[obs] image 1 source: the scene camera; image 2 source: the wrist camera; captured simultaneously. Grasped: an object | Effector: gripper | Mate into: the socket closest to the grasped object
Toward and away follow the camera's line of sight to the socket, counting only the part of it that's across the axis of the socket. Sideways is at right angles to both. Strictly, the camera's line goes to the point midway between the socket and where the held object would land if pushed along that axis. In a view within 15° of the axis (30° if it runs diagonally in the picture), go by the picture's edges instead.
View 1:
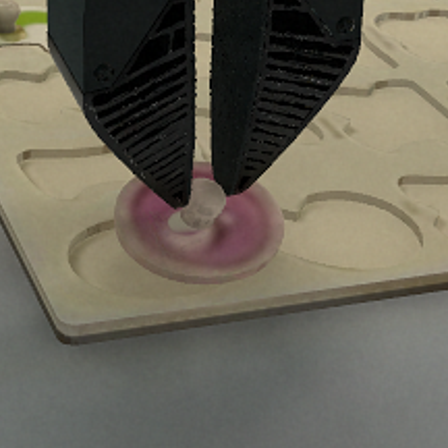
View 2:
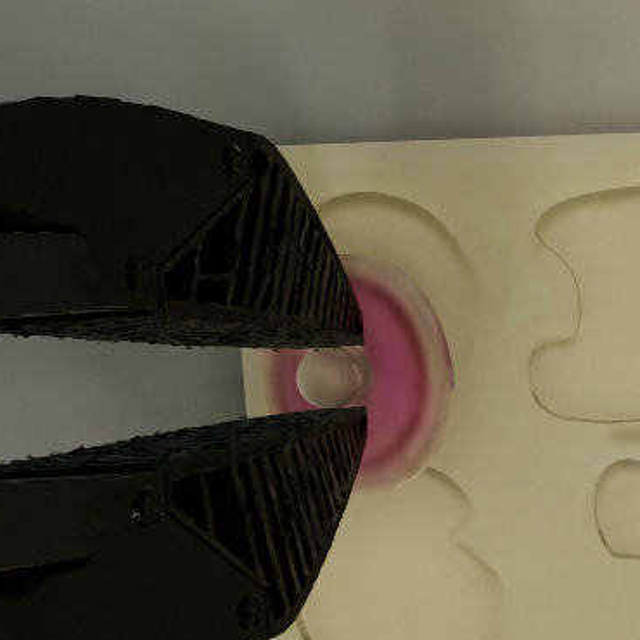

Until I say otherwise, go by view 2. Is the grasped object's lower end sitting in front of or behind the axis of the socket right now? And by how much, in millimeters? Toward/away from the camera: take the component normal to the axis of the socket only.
4.5 mm behind

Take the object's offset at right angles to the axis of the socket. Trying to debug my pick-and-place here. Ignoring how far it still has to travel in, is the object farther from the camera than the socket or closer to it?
Farther

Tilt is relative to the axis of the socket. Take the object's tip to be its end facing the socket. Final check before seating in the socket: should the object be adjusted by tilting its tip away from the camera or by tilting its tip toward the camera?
It should be adjusted by tilting its tip 18.0° away from the camera.

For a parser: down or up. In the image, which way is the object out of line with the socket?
down
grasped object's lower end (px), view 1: (199, 226)
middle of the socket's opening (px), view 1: (155, 254)
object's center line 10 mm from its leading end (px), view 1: (208, 200)
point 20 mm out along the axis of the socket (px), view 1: (161, 187)
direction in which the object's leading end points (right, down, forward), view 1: [-0.26, 0.65, 0.71]
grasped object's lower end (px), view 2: (358, 373)
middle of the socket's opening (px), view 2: (372, 310)
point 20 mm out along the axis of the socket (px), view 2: (336, 321)
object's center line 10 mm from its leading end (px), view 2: (322, 382)
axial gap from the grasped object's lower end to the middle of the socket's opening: 7.7 mm
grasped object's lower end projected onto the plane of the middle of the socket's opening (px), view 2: (371, 367)
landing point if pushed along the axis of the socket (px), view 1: (197, 251)
